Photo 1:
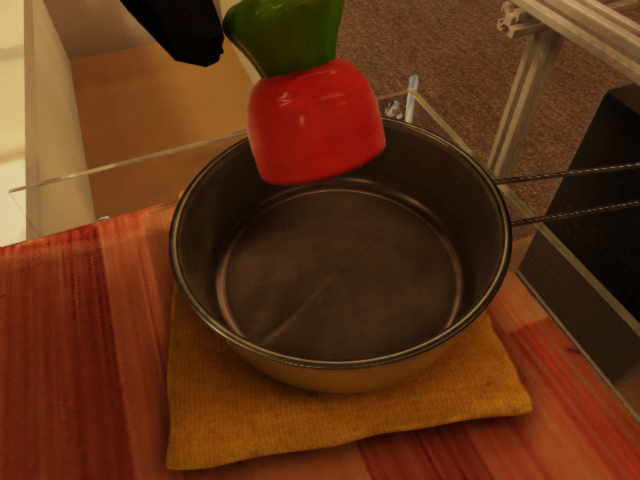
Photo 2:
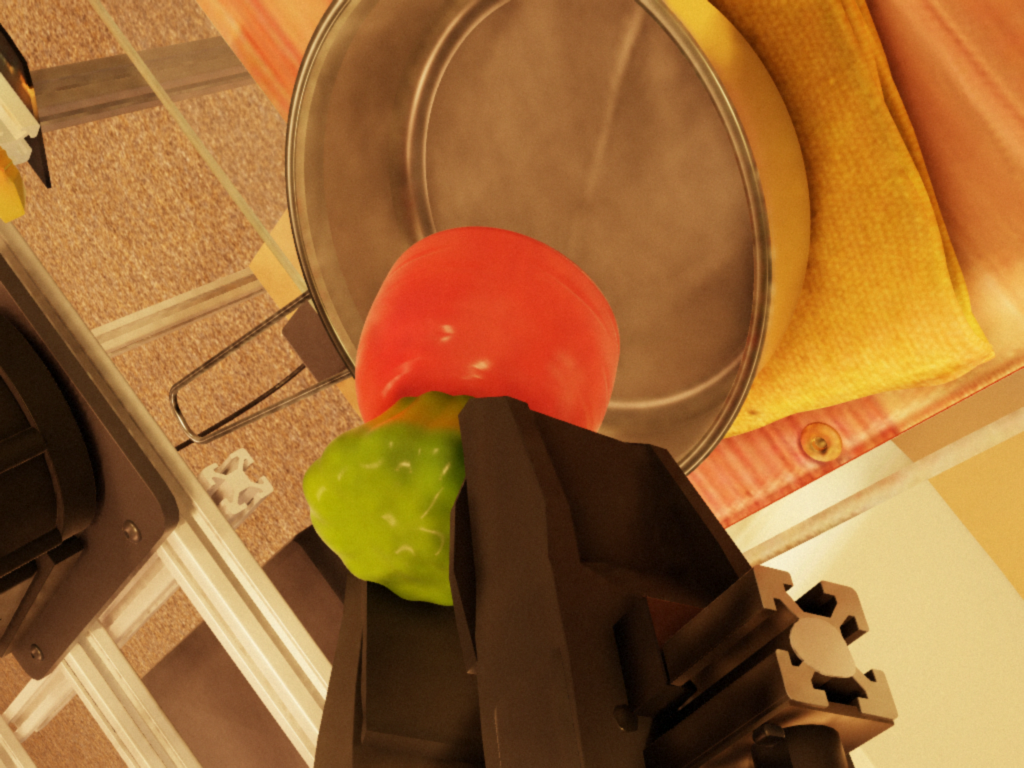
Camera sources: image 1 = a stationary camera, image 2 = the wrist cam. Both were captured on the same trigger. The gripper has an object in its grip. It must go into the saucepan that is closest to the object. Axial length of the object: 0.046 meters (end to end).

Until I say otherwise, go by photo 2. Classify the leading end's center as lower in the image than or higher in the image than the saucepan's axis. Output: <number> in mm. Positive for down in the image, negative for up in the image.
10.8

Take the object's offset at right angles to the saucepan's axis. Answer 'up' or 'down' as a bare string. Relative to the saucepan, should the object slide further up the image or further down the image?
up

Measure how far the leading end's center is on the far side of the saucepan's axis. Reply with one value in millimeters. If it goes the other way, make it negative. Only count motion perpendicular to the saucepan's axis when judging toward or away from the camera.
-3.0

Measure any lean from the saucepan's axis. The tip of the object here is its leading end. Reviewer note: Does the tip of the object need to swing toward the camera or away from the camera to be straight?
The tip needs to swing 11° toward the camera.

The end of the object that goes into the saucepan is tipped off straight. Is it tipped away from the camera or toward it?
away

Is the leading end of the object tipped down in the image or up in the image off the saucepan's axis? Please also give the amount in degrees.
up, 25°

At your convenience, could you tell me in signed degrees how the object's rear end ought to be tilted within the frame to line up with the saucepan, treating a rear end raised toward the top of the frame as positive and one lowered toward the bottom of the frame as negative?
+25°

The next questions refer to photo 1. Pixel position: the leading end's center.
(321, 160)

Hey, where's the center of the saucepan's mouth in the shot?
(338, 212)

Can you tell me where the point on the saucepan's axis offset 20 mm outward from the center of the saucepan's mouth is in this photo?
(339, 158)

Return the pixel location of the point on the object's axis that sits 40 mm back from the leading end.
(280, 9)

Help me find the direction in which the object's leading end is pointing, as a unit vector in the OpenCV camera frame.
[0.25, 0.87, 0.43]

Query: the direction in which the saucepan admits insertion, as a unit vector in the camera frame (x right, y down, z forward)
[0.01, 0.65, 0.76]

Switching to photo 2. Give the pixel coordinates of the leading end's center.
(500, 326)

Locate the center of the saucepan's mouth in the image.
(497, 249)

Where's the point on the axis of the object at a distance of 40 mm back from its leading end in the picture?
(430, 524)

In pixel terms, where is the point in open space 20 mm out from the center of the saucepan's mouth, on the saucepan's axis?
(417, 289)

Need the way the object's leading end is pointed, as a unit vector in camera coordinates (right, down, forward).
[0.21, -0.66, 0.72]

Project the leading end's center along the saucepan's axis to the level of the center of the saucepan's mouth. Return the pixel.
(541, 302)

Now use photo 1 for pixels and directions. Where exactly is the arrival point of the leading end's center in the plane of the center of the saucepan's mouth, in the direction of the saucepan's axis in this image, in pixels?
(321, 188)

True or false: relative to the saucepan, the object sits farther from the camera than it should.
True
